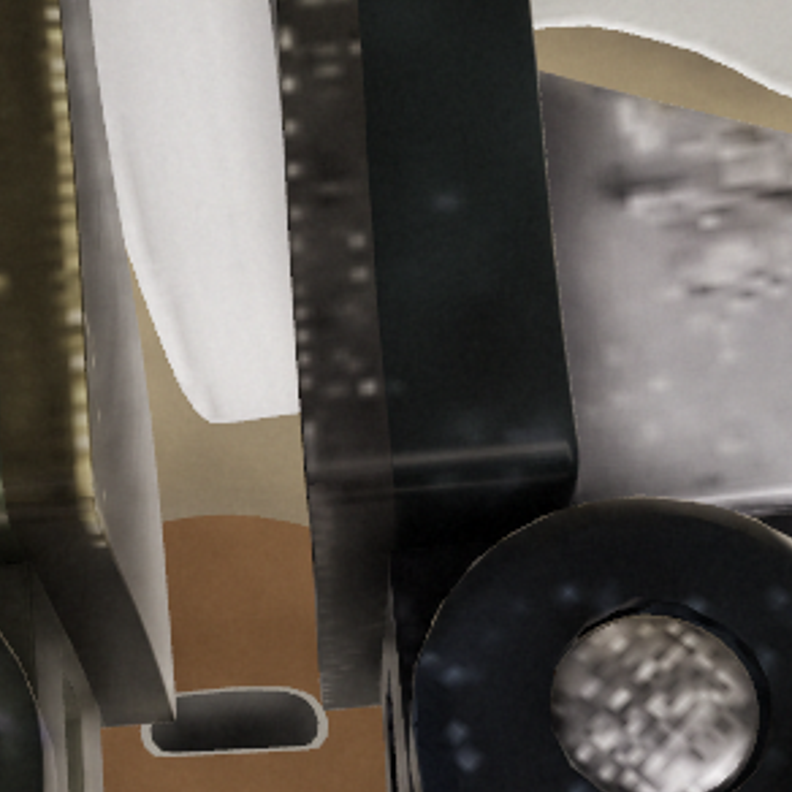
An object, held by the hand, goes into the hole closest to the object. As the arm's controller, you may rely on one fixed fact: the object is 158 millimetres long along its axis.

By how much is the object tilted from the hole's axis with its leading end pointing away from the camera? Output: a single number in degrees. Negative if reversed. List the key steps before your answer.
If it were straight, the object would be seen about 36° from end-on
It's seen about 25° from end-on
Its rear end leans 36 - 25 = 11° closer to the camera, so its leading end points farther from the camera
So: 11
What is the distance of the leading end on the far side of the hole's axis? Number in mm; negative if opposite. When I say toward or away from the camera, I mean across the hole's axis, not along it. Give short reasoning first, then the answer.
Leading end at (268, 408), hole at (233, 720)
Gap along the axis ≈ 36.2 mm
Pushed straight in, it lands at (239, 713)
Its miss has a component of 6.9 px farther from the camera
Scale that way ≈ 12.78 px/mm
Offset = 6.9 / 12.78 = 0.5 mm
So: 0.5
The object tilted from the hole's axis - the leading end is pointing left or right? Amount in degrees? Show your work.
Leading end at (268, 408)
30 mm back along its center line: (211, 139)
If it were straight, that would be at (303, 42)
The difference has a component of 82.0 px left
At about 21.25 px/mm, that's 82.0 / 21.25 = 3.9 mm
Its rear end leans asin(3.9 / 30) = 7° that way, so its leading end points right
So: right, 7°
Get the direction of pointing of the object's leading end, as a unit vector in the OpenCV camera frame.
[0.17, 0.42, 0.89]
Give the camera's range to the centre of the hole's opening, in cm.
17.5 cm
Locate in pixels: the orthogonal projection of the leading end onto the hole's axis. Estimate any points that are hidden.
(261, 415)
